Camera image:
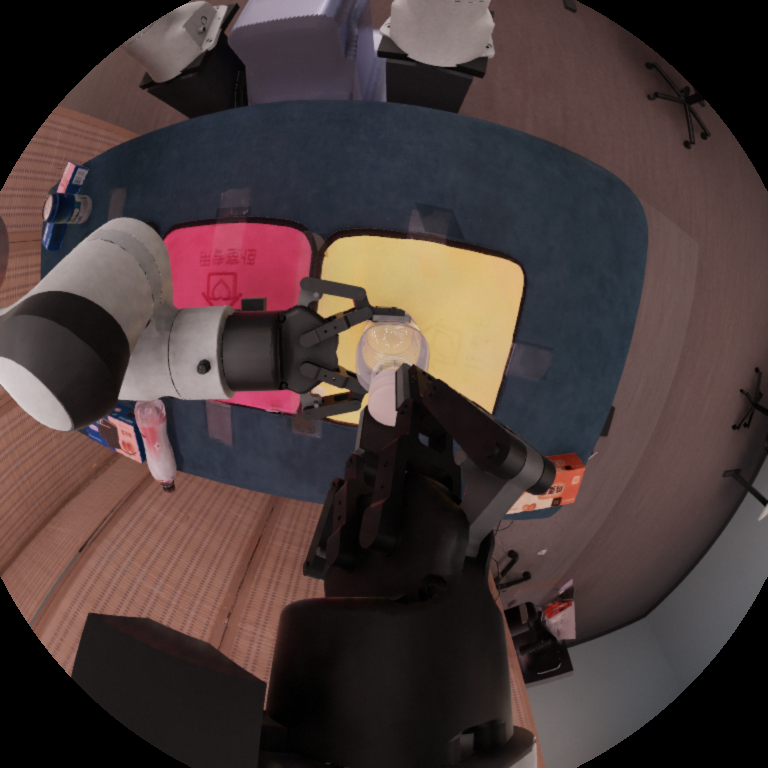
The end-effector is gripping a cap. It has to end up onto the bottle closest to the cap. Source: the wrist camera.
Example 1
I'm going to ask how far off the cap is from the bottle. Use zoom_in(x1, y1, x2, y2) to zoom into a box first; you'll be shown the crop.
zoom_in(340, 340, 440, 440)
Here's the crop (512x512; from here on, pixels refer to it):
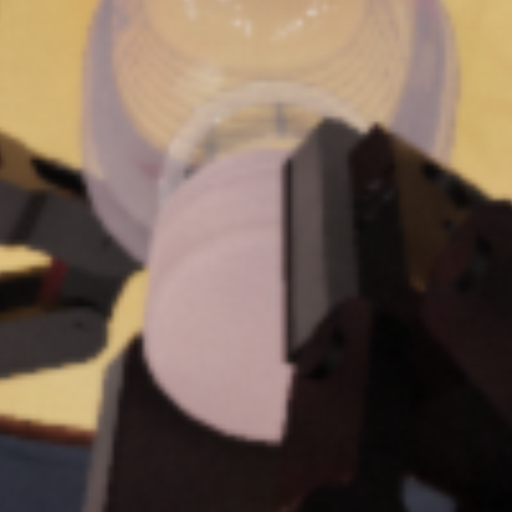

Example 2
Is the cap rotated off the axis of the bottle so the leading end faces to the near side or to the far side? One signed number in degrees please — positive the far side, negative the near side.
-15.5
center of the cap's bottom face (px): (281, 256)
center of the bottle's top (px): (277, 230)
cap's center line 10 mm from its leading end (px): (280, 308)
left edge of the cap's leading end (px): (151, 259)
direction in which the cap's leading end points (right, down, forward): [0.04, -0.58, 0.81]
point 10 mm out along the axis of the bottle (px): (278, 258)
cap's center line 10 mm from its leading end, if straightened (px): (283, 288)
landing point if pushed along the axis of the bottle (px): (280, 229)
